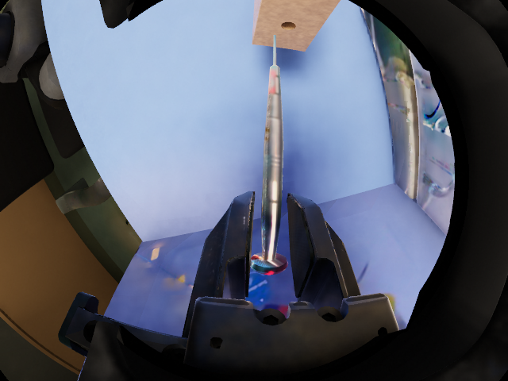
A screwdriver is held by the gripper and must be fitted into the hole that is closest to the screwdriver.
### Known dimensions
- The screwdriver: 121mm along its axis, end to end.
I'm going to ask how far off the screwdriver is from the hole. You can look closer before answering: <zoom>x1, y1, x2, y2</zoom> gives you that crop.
<zoom>230, 0, 330, 100</zoom>
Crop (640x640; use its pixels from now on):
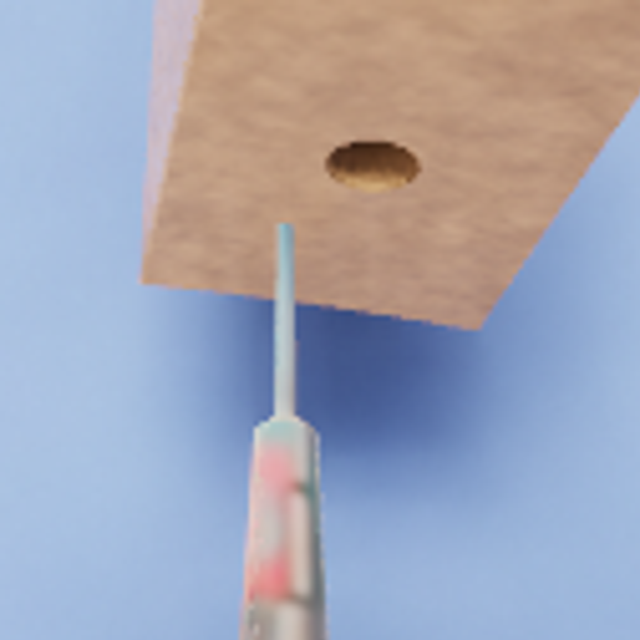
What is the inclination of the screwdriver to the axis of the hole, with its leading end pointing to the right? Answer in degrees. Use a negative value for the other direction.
0
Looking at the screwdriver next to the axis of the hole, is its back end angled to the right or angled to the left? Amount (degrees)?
0°
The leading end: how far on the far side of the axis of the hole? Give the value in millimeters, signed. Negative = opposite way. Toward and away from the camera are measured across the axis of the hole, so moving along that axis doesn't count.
+7.5
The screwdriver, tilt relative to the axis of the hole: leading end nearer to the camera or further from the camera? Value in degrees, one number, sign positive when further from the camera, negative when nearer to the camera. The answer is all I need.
-5
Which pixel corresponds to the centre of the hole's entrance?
[372, 165]
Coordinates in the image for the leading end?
[285, 226]
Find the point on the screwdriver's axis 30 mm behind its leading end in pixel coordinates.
[285, 559]
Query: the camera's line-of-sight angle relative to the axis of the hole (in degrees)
50°
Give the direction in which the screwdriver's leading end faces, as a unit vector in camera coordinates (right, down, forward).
[0.02, -0.99, -0.17]
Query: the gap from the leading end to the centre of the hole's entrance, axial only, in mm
0.8 mm
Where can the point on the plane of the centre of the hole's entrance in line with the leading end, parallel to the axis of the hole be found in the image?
[285, 219]
